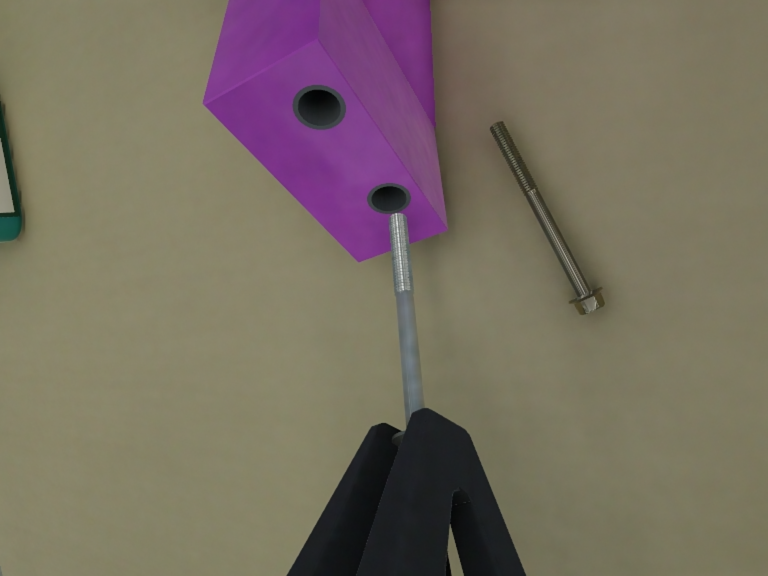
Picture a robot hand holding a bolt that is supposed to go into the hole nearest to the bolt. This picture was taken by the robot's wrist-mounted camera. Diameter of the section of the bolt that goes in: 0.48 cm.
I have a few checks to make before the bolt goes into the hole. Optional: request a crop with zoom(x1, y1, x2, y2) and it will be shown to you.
zoom(280, 150, 470, 340)
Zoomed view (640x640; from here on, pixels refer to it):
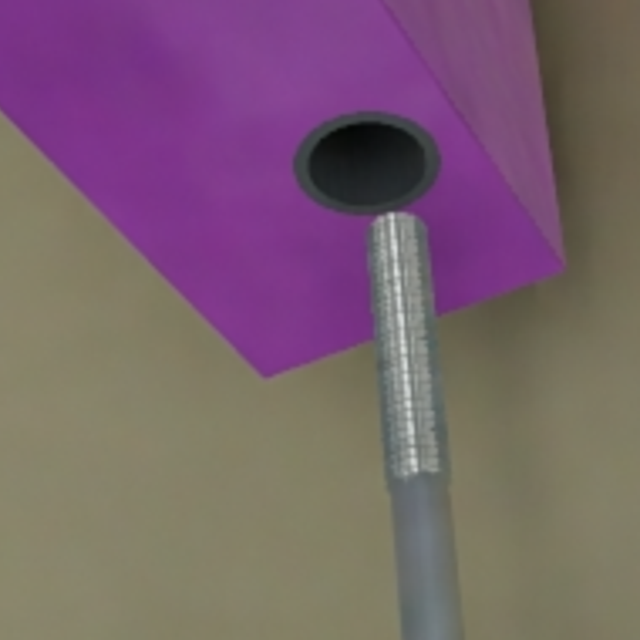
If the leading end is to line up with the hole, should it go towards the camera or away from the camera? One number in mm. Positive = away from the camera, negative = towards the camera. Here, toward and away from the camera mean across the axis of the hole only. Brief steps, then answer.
Leading end at [395, 226], hole at [367, 165]
Gap along the axis ≈ 3.9 mm
Pushed straight in, it lands at [393, 190]
Its miss has a component of 26.7 px away from the camera
Scale that way ≈ 8.87 px/mm
Offset = 26.7 / 8.87 = 3.0 mm
Final answer: -3.0
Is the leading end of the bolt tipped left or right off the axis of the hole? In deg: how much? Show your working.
Leading end at [395, 226]
30 mm back along its center line: [425, 556]
If it were straight, that would be at [417, 554]
The difference has a component of 8.0 px right
At about 14.57 px/mm, that's 8.0 / 14.57 = 0.5 mm
Its tail end leans asin(0.5 / 30) = 1° that way, so its leading end points left
Final answer: left, 1°
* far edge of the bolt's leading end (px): [396, 246]
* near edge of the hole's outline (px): [364, 122]
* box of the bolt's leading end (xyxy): [365, 206, 426, 246]
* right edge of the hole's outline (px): [427, 161]
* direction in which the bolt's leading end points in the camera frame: [-0.05, -0.83, 0.55]
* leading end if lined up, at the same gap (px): [369, 202]
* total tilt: 1°
